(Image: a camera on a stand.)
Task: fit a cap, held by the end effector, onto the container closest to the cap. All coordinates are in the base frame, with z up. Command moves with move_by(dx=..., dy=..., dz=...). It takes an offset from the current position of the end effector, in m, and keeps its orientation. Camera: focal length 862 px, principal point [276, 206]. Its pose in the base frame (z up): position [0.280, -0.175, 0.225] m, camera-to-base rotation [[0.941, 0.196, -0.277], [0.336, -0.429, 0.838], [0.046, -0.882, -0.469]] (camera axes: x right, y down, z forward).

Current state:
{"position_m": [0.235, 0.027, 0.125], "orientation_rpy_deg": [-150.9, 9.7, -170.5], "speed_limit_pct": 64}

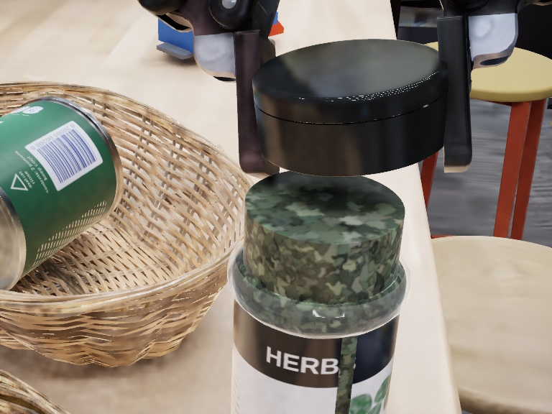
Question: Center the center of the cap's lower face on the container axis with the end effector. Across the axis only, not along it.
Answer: move_by(dx=-0.003, dy=-0.014, dz=0.000)
